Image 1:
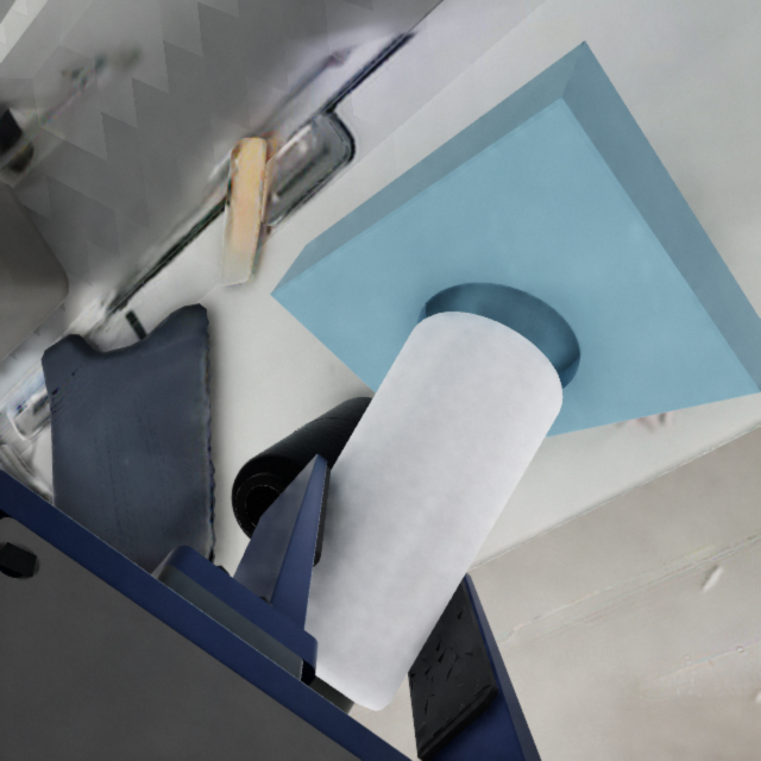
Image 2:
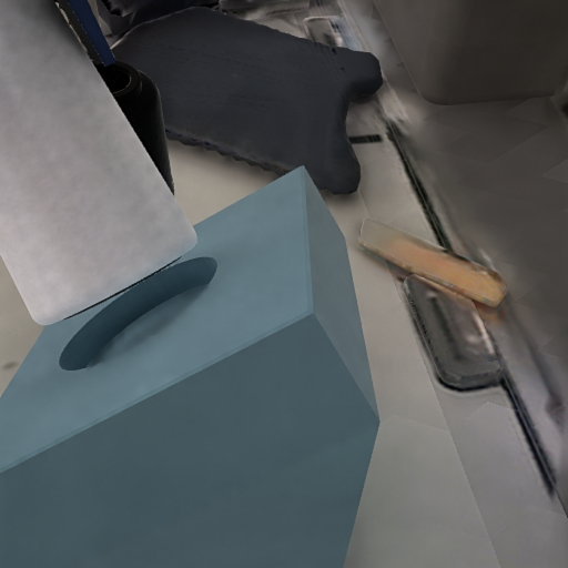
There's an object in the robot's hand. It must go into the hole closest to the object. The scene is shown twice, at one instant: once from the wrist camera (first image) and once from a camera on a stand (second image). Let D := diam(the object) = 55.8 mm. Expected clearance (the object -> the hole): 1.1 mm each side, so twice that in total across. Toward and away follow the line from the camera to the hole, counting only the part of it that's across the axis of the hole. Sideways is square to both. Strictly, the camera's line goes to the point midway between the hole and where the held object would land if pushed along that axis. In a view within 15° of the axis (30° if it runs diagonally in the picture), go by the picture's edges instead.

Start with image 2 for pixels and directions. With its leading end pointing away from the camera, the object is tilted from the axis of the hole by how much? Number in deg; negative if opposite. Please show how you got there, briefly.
If it were straight, the object would be seen about 77° from end-on
It's seen about 87° from end-on
Its rear end leans 87 - 77 = 10° away from the camera, so its leading end points toward the camera
Answer: -10
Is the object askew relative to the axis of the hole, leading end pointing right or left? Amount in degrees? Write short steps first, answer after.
Leading end at [122, 287]
50 mm back along its center line: [41, 141]
If it were straight, that would be at [25, 148]
The difference has a component of 17.7 px right
At about 3.44 px/mm, that's 17.7 / 3.44 = 5.1 mm
Its rear end leans asin(5.1 / 50) = 6° that way, so its leading end points left
Answer: left, 6 deg
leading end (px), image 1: [487, 365]
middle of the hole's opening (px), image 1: [494, 347]
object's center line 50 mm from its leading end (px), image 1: [417, 484]
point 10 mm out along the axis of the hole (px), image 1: [487, 367]
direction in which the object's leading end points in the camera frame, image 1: [0.51, -0.75, 0.43]
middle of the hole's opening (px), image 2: [138, 310]
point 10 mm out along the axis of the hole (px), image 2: [120, 284]
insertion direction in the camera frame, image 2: [0.50, 0.80, 0.33]
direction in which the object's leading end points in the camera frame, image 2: [0.46, 0.88, 0.15]
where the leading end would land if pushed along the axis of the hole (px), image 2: [138, 310]
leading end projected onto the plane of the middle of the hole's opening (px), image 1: [494, 346]
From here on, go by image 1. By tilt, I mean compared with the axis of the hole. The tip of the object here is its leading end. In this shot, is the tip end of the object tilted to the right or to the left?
It's tilted to the right.
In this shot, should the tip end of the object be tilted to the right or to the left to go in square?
It should be tilted to the left.
